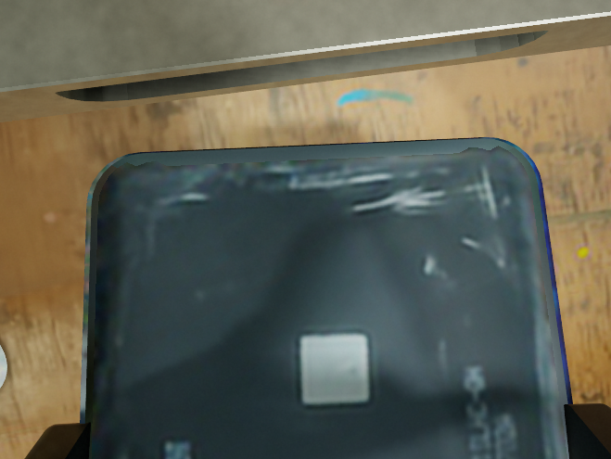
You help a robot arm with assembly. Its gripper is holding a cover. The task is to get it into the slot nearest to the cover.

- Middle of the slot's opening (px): (303, 70)
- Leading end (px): (313, 148)
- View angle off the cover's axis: 72°
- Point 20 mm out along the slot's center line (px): (317, 180)
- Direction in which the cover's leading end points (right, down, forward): [-0.05, -0.97, 0.23]
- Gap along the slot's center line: 13.9 mm
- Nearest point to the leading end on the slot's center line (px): (313, 146)
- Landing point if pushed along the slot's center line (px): (303, 72)
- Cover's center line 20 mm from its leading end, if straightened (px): (328, 259)

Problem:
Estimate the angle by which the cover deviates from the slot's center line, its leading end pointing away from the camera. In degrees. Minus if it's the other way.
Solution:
9

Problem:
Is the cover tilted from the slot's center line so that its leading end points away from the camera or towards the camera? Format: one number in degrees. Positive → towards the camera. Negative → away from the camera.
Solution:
-9

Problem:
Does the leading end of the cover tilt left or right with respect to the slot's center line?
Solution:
Right

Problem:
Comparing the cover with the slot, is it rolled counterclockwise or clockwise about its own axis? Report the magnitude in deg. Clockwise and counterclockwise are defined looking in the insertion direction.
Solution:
1° clockwise

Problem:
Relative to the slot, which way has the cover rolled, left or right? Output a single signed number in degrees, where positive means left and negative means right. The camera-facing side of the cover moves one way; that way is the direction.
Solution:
-1

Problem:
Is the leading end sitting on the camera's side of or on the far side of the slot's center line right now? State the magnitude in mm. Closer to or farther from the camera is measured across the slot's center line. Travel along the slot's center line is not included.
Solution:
1.5 mm to the far side
